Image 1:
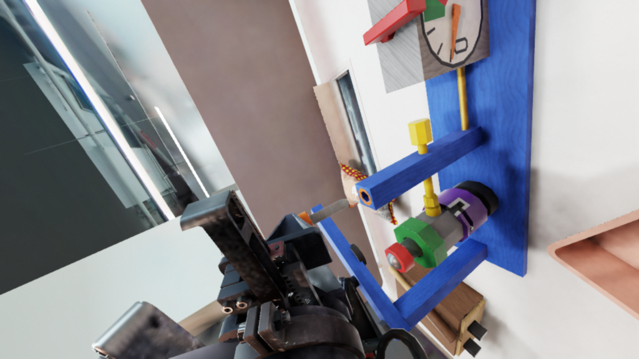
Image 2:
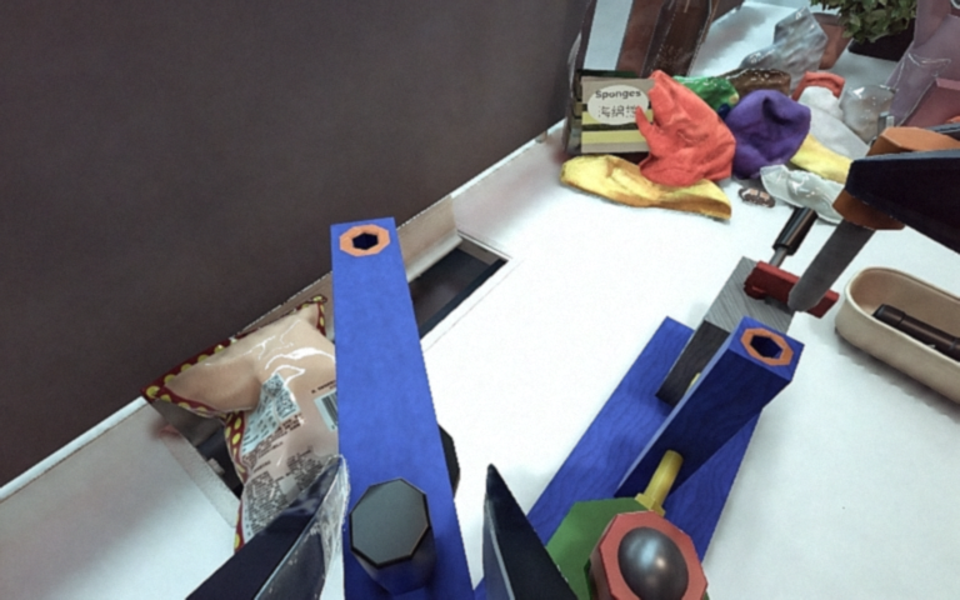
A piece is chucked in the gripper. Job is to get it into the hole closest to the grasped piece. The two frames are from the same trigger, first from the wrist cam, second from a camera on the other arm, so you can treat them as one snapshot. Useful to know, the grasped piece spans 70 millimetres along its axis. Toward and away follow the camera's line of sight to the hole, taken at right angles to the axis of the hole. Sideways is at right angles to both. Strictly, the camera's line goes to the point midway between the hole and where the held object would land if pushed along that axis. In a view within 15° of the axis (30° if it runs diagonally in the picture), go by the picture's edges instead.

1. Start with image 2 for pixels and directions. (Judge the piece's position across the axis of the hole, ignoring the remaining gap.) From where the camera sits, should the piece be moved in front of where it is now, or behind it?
in front
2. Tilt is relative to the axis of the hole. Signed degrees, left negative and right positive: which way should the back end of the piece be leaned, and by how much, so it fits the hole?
+3°
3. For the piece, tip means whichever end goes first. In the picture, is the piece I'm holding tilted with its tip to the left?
No
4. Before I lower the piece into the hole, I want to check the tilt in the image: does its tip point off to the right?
Yes
